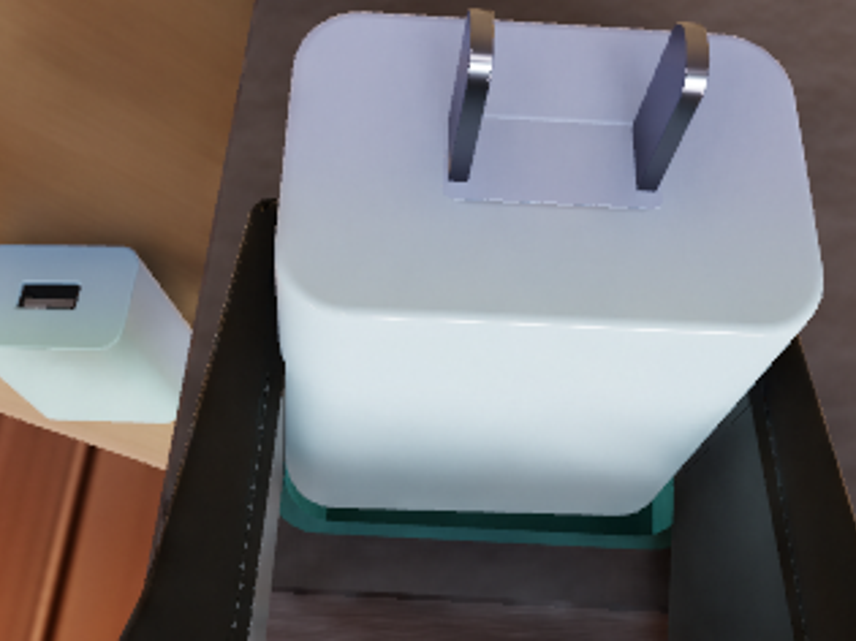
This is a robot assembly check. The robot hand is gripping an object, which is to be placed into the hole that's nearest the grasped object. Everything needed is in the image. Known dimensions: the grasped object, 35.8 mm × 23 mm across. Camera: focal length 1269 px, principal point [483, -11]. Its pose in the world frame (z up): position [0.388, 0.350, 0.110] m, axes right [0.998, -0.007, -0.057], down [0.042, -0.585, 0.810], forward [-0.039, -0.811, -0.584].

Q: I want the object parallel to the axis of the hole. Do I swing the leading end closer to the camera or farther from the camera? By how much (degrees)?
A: 0°
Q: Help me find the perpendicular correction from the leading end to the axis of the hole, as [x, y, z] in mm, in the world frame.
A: [1.0, 0.0, -3.9]
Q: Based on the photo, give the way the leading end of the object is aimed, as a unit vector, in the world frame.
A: [-0.12, -0.99, 0.00]
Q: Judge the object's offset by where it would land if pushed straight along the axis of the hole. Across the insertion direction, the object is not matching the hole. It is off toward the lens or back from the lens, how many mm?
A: Toward the lens, 3.8 mm.
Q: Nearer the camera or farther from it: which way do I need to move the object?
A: Farther from it.
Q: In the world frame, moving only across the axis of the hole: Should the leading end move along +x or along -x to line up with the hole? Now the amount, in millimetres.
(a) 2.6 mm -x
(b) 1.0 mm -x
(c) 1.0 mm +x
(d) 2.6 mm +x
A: c
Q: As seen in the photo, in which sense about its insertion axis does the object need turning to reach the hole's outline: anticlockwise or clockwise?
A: clockwise
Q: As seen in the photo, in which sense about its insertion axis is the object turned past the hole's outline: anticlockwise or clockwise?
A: anticlockwise
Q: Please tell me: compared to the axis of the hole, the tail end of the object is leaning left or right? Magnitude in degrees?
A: right, 7°
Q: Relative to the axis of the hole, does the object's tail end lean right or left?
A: right
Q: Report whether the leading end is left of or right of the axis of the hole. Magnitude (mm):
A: left, 1.3 mm
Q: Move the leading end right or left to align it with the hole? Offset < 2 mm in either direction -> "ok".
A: ok
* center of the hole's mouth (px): [489, 384]
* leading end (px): [476, 389]
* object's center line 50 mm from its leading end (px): [557, 144]
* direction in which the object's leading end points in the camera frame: [-0.11, 0.58, 0.81]
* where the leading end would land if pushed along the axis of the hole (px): [477, 421]
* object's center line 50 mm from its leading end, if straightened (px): [468, 138]
